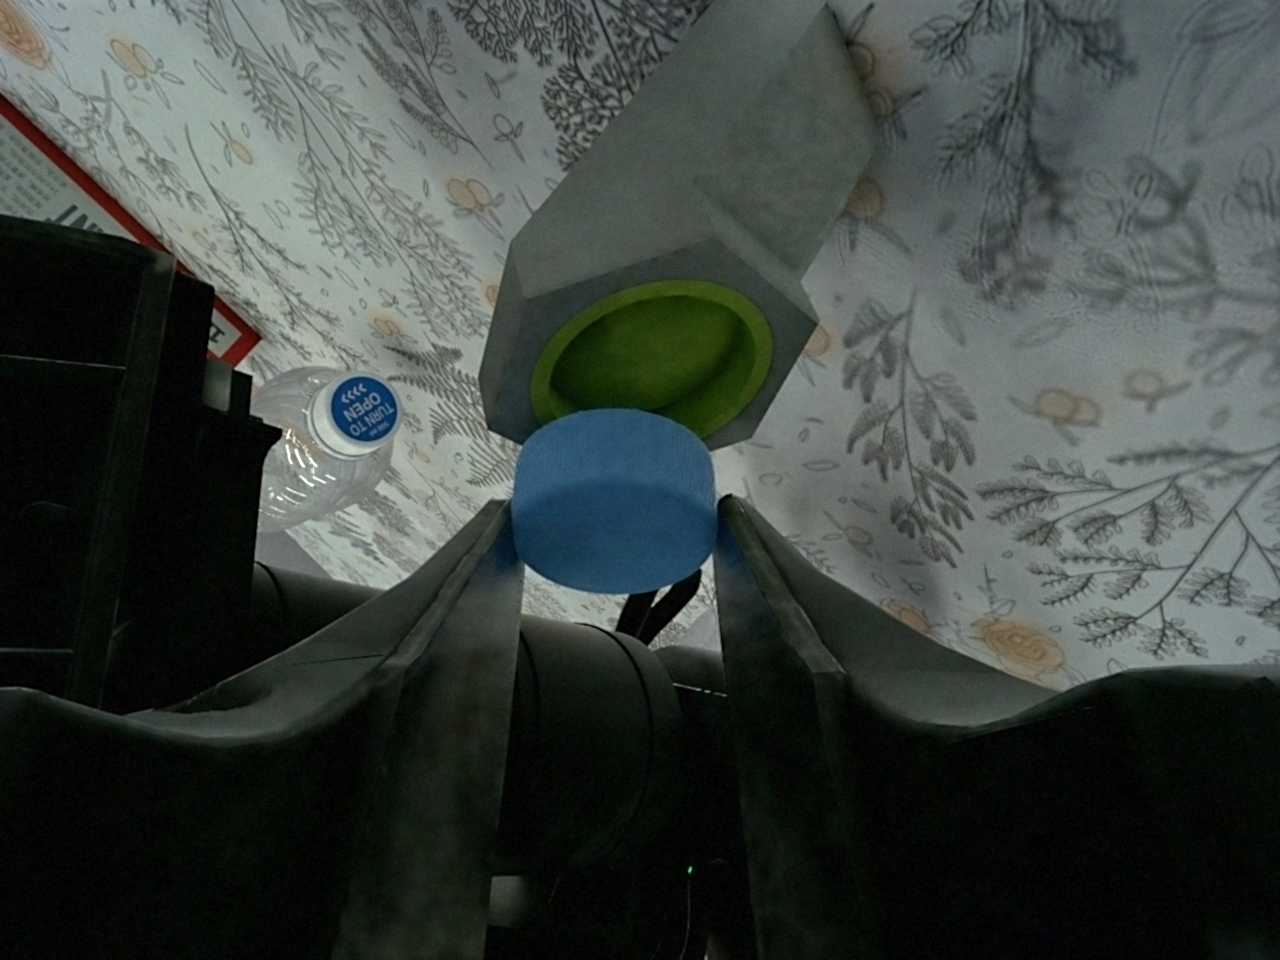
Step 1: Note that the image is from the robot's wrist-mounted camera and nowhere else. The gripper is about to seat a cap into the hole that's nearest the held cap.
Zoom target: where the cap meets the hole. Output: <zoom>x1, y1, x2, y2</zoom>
<zoom>260, 40, 870, 650</zoom>
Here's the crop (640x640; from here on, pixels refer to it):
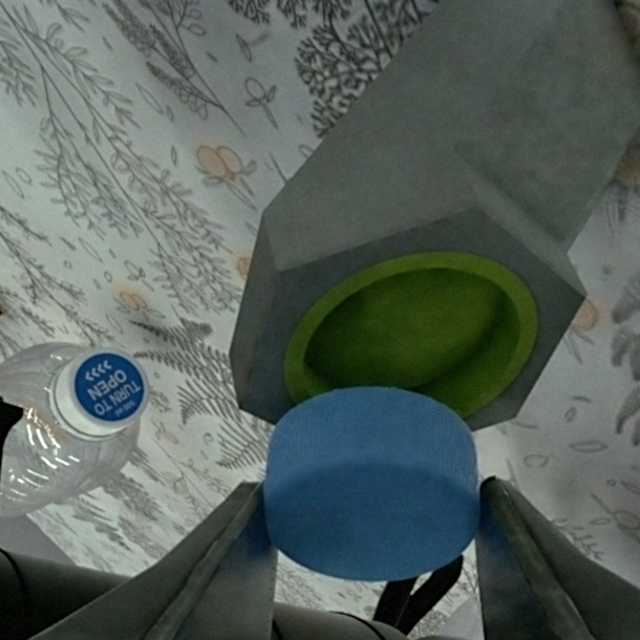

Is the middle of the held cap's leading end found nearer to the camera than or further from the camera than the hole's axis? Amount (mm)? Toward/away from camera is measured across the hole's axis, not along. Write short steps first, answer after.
Leading end at [372, 455], hole at [413, 354]
Gap along the axis ≈ 11.5 mm
Pushed straight in, it lands at [357, 400]
Its miss has a component of 27.2 px further from the camera
Scale that way ≈ 4.09 px/mm
Offset = 27.2 / 4.09 = 6.7 mm
Final answer: further, 6.7 mm

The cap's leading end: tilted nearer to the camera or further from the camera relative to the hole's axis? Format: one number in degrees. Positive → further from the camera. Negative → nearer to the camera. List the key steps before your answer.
Leading end at [372, 455]
10 mm back along its center line: [371, 507]
If it were straight, that would be at [387, 506]
The difference has a component of 2.3 px nearer to the camera
At about 3.7 px/mm, that's 2.3 / 3.7 = 0.6 mm
Its tail end leans asin(0.6 / 10) = 3° that way, so its leading end points further from the camera
Final answer: +3

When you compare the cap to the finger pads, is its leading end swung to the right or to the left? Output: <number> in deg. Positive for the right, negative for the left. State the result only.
+1

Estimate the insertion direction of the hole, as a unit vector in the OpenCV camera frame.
[-0.23, -0.78, 0.58]

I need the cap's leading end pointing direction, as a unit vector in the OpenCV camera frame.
[0.00, -0.79, 0.62]

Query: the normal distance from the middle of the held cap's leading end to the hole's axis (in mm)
12.7 mm
